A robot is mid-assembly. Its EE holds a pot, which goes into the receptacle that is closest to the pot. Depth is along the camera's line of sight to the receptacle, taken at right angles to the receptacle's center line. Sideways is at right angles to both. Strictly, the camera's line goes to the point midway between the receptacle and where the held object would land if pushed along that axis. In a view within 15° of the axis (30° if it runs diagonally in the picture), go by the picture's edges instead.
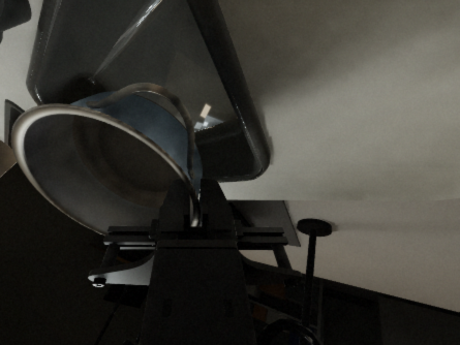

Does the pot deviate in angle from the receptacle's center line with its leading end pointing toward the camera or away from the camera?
away
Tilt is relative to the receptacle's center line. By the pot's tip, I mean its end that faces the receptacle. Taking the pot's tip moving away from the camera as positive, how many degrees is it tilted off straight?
19°
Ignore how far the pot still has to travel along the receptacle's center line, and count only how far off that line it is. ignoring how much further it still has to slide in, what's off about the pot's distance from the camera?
it's too close
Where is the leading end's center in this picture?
(143, 159)
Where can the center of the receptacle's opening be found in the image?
(131, 133)
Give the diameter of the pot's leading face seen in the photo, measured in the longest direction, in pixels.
118 px
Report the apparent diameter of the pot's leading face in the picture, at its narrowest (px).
82 px
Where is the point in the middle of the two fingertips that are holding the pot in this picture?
(195, 188)
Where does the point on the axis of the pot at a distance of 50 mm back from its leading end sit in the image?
(114, 198)
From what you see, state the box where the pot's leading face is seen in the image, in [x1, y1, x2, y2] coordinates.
[89, 99, 195, 196]
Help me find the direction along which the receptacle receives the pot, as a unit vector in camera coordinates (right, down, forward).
[0.38, -0.82, 0.44]
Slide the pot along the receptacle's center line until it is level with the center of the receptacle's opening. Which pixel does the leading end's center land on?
(158, 137)
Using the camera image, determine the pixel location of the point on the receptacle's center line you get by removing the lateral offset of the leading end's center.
(114, 152)
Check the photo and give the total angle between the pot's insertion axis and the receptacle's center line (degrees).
19 deg
